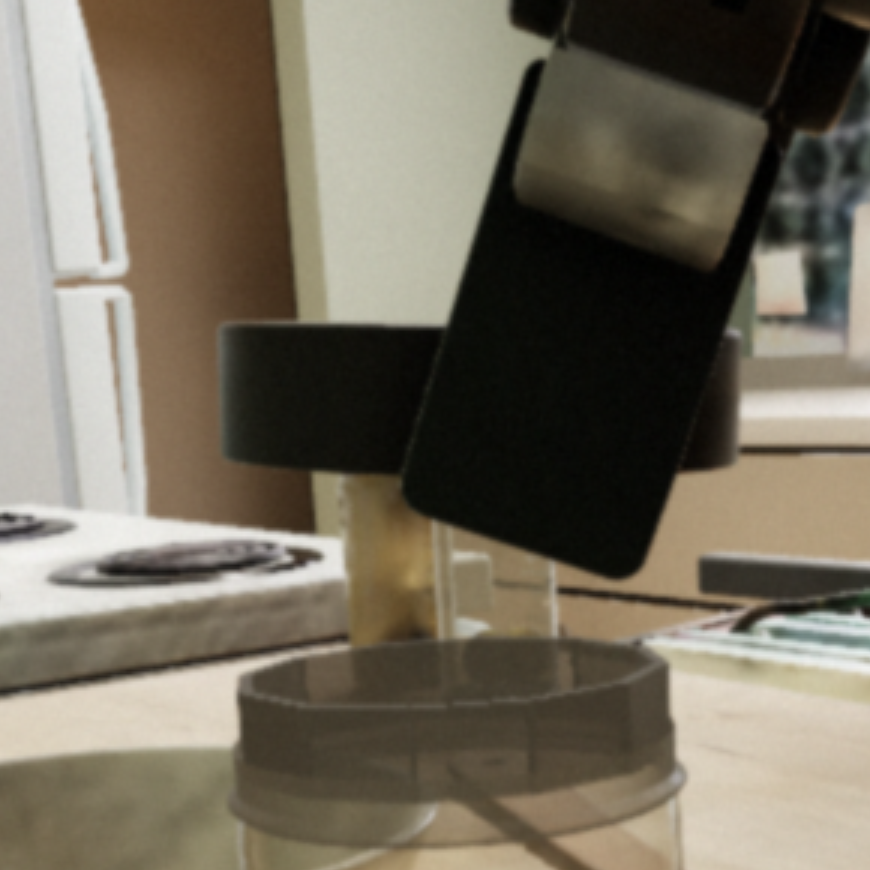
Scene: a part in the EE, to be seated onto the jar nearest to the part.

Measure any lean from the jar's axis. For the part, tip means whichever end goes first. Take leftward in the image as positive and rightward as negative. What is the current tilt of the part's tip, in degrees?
4.0°

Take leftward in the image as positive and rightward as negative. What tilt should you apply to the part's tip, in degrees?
-4.0°

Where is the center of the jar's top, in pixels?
(450, 666)

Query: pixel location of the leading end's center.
(480, 458)

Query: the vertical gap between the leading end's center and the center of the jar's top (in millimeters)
20.6 mm

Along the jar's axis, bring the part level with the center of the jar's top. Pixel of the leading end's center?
(493, 665)

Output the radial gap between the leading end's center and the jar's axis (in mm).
4.5 mm
